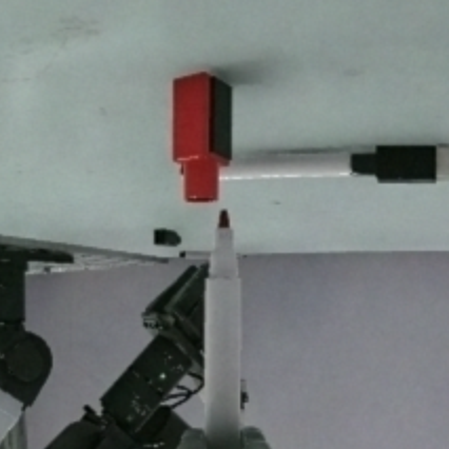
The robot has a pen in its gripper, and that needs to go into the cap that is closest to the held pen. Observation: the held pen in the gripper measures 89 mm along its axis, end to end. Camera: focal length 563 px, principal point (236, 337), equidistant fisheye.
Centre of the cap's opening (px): (201, 200)
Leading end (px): (224, 209)
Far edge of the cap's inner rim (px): (201, 202)
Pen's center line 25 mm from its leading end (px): (223, 305)
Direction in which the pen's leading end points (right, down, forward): [0.01, -1.00, -0.07]
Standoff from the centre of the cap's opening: 2.5 mm
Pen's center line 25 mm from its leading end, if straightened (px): (224, 305)
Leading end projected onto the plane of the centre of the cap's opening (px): (224, 200)
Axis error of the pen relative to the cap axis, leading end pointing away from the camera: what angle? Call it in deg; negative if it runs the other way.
0
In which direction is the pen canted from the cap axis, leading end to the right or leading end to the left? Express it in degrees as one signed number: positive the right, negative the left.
1
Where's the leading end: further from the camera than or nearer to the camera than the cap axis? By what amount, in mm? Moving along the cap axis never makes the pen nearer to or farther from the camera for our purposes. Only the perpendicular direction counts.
Unclear from this view: probably between 9.0 mm nearer and 4.0 mm further. I'd look again from closer, or from another side.
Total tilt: 1°
